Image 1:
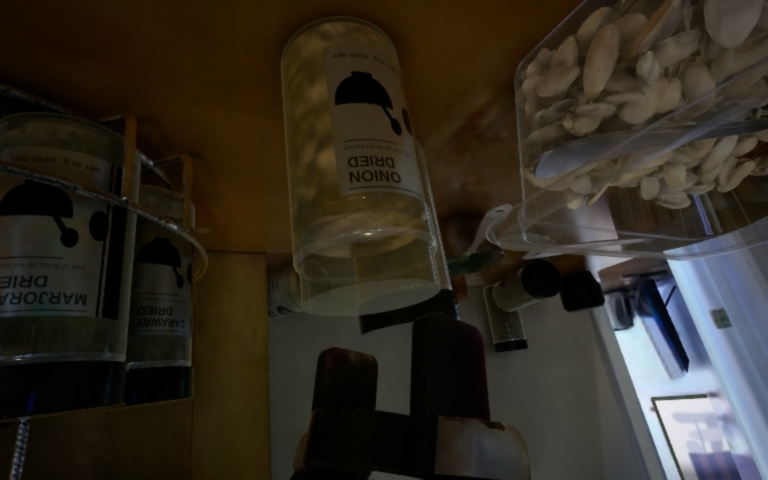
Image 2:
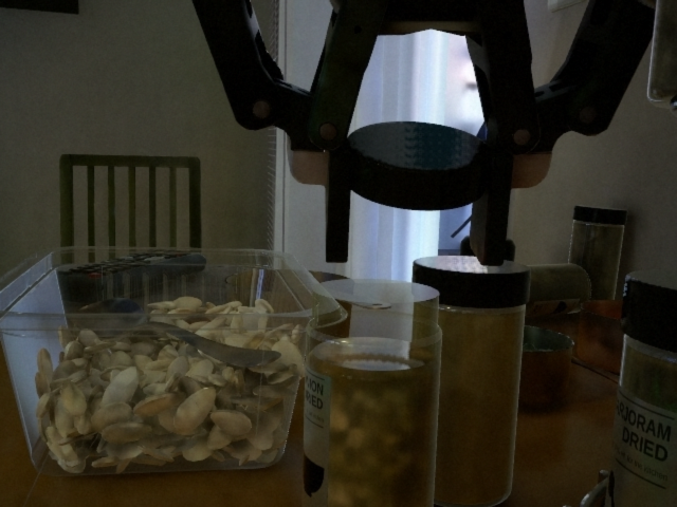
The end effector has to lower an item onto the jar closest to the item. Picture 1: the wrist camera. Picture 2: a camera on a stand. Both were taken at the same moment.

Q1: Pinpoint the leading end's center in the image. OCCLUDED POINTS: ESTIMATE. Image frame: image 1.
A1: (388, 426)
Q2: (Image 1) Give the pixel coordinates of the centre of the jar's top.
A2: (372, 300)
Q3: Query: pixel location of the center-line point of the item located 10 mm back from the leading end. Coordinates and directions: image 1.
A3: (383, 465)
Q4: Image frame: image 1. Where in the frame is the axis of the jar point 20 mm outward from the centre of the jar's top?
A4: (382, 374)
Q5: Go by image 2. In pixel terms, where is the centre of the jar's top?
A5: (375, 289)
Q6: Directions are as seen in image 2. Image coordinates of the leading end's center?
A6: (414, 181)
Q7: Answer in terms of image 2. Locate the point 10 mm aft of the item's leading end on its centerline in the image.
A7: (417, 151)
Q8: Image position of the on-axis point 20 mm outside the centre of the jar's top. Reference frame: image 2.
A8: (378, 225)
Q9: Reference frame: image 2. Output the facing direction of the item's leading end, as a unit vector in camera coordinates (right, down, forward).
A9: [-0.05, 0.88, 0.48]
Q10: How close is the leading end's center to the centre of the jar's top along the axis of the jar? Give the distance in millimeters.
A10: 33.5 mm
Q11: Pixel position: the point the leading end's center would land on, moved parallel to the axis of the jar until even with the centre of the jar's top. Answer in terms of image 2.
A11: (408, 285)
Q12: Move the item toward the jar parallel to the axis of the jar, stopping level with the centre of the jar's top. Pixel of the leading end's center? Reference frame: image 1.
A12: (372, 310)
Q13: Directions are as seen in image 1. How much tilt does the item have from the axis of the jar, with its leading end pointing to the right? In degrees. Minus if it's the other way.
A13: +16
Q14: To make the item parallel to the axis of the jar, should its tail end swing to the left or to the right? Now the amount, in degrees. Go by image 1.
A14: 16 degrees right
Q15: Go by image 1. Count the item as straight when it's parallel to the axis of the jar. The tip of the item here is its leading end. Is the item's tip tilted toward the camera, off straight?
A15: No.
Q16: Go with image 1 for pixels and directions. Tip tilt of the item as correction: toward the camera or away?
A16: As correction, the tip should be tilted 13° toward the camera.
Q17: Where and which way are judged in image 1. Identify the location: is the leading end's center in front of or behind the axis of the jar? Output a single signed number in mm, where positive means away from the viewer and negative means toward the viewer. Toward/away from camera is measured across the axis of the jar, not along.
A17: +14.3
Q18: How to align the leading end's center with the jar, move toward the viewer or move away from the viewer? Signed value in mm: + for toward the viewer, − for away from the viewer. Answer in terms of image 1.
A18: +14.3
